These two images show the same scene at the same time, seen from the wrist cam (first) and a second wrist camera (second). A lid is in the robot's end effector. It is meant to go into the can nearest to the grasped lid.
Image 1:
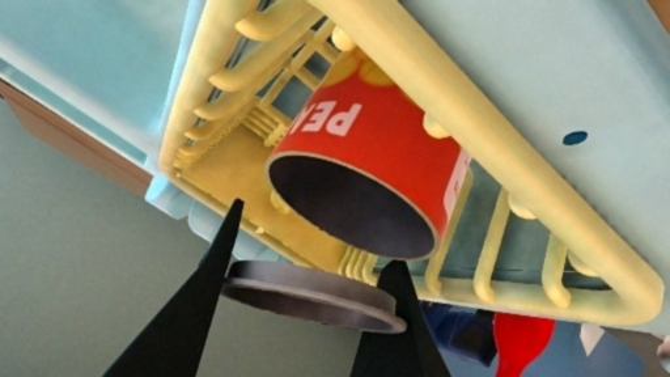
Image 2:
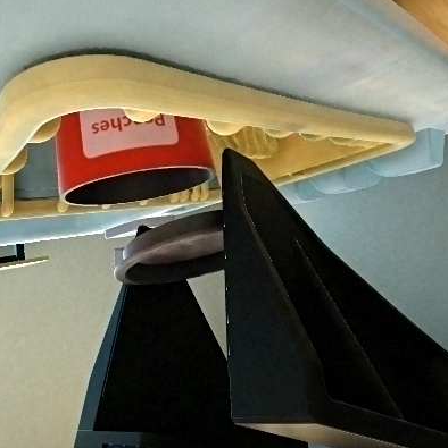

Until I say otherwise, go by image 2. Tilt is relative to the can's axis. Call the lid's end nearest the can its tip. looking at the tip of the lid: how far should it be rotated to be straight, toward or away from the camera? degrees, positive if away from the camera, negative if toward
-15°

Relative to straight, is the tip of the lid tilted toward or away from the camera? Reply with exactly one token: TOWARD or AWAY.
AWAY

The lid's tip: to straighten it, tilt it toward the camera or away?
Toward, by 15°.

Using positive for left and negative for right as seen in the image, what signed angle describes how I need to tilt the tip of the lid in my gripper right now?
-3°

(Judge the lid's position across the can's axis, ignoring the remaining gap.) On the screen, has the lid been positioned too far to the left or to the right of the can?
It has been positioned too far to the right.

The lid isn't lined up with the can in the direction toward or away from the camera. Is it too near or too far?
Too far
